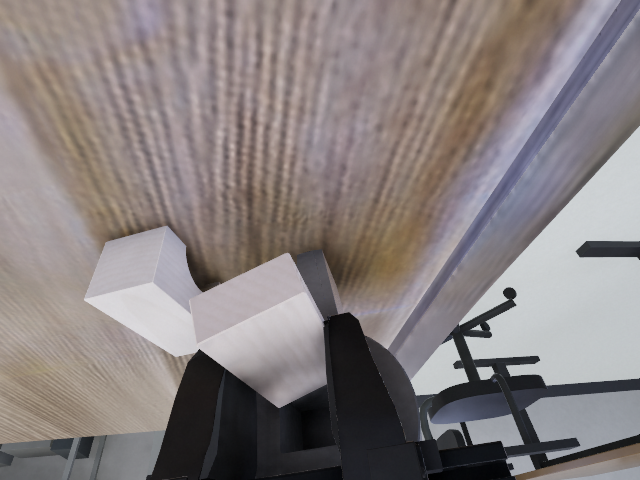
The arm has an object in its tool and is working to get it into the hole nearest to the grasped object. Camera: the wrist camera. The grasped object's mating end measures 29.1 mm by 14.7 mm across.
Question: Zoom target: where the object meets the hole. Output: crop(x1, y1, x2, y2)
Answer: crop(170, 240, 400, 470)
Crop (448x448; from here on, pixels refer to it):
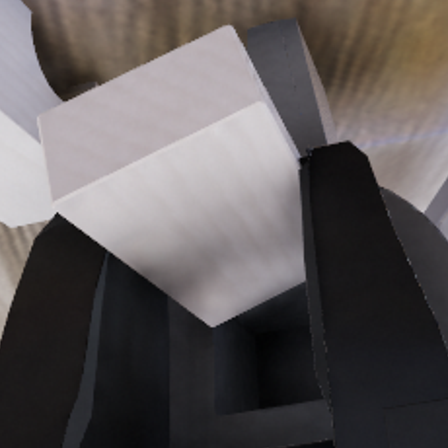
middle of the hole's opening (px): [303, 339]
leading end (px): [268, 258]
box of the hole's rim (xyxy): [212, 266, 407, 416]
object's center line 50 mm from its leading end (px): [174, 143]
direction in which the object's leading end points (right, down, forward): [0.24, 0.61, 0.76]
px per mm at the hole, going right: 5.3
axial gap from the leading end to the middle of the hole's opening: 2 mm
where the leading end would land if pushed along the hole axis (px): [271, 261]

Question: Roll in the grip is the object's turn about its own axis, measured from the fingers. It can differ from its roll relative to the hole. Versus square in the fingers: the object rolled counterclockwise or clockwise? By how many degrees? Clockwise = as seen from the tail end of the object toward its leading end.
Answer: counterclockwise, 16°

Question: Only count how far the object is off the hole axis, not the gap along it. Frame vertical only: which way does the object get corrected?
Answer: Toward the bottom

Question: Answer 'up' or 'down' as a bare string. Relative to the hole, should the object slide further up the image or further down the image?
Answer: down

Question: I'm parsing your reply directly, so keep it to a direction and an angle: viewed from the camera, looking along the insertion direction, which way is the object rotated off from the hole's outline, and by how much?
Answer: counterclockwise 16°
